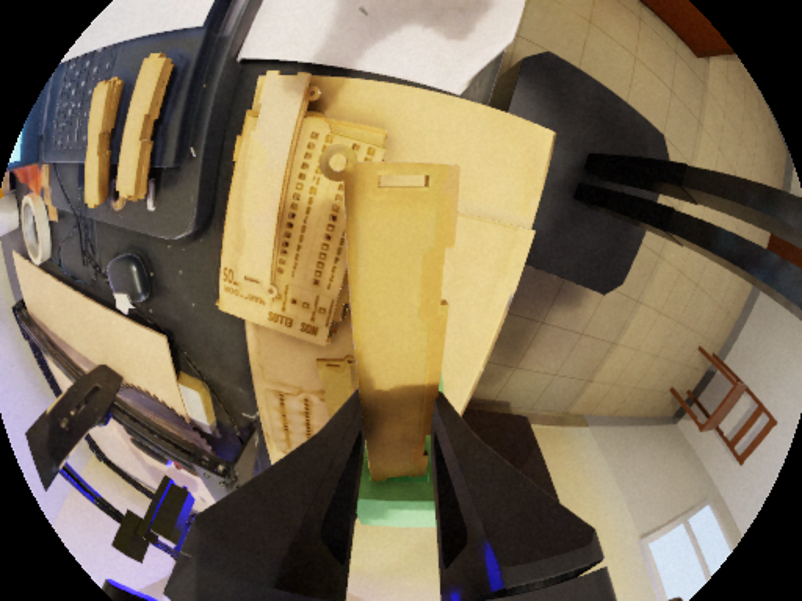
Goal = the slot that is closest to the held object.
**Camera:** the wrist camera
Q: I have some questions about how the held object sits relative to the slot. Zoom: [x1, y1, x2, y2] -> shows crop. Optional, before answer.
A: [290, 310, 480, 500]
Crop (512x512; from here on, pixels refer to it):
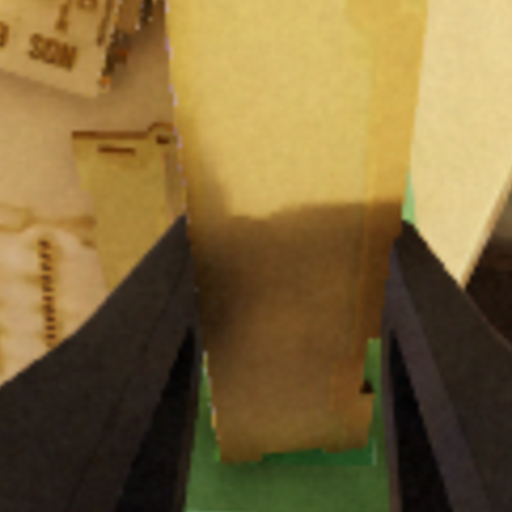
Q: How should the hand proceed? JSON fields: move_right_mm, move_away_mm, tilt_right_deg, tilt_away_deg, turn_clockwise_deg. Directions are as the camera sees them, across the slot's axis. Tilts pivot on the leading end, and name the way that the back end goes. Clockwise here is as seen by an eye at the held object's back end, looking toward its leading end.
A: {"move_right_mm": 0.6, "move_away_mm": 0.4, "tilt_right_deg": -1, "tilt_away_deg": 1, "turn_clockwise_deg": 10}
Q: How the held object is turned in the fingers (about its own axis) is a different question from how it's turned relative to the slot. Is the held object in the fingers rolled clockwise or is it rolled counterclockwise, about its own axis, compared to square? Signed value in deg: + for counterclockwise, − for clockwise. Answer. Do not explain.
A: 9
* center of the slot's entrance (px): (295, 450)
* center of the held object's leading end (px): (291, 450)
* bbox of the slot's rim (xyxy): [213, 432, 376, 464]
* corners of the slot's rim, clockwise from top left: (216, 432), (375, 437), (376, 464), (213, 459)
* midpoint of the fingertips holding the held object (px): (294, 249)
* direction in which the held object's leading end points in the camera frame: [-0.01, 0.88, 0.47]
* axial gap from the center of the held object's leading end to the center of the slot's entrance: 0.7 mm
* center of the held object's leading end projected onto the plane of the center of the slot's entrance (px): (291, 452)
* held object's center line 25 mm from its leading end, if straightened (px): (291, 378)
